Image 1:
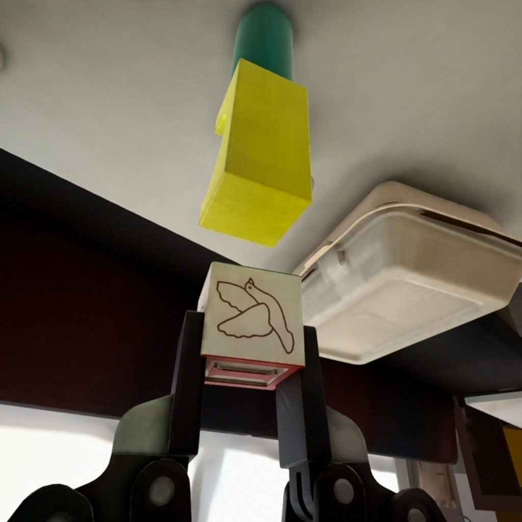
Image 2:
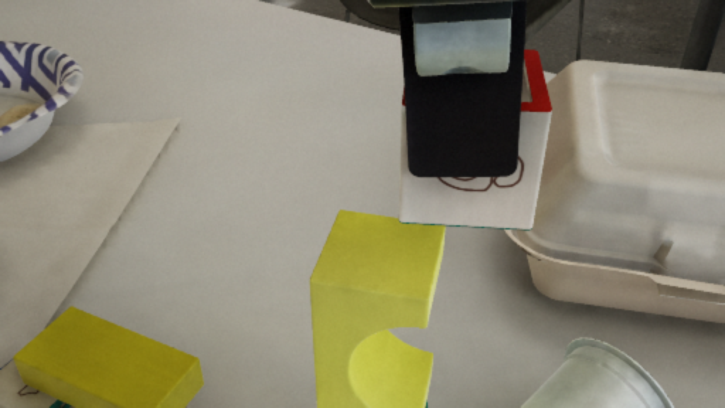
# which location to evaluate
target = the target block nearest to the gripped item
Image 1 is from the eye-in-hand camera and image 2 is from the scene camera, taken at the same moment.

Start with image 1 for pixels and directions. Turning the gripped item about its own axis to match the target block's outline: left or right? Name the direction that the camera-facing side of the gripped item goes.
Right

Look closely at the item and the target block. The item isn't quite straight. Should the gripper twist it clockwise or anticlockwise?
clockwise

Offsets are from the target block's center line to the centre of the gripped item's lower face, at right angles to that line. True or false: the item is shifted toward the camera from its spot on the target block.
False

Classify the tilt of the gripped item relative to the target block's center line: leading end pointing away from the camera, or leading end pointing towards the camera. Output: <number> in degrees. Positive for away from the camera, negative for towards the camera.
1

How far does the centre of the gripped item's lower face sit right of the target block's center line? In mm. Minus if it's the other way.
-0.2
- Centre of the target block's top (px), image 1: [252, 215]
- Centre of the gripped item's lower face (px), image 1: [246, 289]
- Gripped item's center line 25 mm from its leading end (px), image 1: [243, 359]
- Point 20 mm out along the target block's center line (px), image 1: [248, 267]
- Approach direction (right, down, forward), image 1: [0.04, -0.85, 0.53]
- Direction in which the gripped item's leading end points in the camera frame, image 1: [0.02, -0.84, 0.54]
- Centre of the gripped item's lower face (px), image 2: [464, 189]
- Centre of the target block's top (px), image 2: [380, 249]
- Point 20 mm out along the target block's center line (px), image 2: [382, 184]
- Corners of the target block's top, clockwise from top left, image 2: [339, 207], [446, 223], [429, 299], [307, 279]
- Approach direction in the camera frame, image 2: [-0.01, 0.80, 0.59]
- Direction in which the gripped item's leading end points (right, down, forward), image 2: [0.01, 0.81, 0.59]
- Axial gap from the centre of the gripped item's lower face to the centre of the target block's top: 17.3 mm
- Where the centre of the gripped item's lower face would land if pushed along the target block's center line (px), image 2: [457, 244]
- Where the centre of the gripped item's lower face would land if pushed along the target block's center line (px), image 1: [249, 248]
